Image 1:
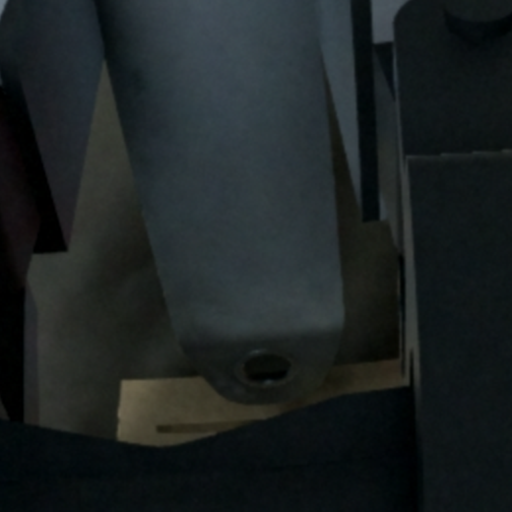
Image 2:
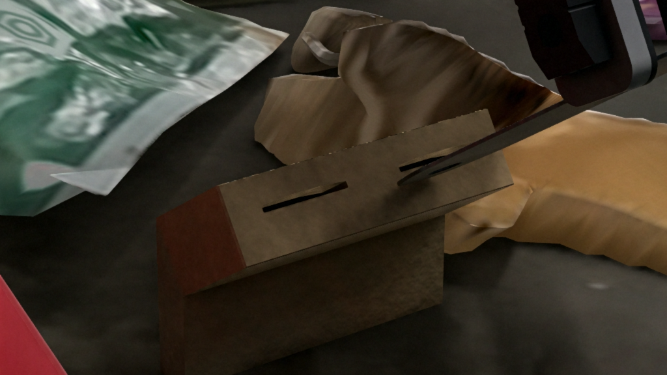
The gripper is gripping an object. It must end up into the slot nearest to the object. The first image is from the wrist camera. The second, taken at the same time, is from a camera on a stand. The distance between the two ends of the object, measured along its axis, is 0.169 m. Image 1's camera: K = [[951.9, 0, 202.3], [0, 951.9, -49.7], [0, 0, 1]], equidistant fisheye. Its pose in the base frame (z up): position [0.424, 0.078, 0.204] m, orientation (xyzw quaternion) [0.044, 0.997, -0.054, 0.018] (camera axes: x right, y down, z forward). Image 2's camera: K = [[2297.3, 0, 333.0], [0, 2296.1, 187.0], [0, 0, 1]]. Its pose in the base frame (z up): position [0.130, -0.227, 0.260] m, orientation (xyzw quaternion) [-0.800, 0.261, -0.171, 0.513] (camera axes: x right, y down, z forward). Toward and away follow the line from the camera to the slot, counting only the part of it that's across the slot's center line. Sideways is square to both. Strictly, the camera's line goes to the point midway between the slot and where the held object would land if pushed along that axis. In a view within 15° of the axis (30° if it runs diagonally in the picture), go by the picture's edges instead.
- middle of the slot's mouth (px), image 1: (222, 426)
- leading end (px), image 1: (272, 402)
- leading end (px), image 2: (416, 179)
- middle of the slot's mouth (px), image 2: (438, 155)
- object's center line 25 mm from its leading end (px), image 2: (480, 149)
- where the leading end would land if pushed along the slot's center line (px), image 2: (414, 180)
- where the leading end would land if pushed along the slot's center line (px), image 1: (272, 404)
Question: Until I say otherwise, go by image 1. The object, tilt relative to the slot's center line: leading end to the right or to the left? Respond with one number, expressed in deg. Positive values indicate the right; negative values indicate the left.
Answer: 3
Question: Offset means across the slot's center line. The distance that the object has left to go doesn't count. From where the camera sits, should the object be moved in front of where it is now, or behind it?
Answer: in front
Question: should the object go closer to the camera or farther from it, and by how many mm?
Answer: closer to the camera, 3.4 mm
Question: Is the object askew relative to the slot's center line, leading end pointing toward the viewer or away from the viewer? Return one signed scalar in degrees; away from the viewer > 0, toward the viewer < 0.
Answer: 0
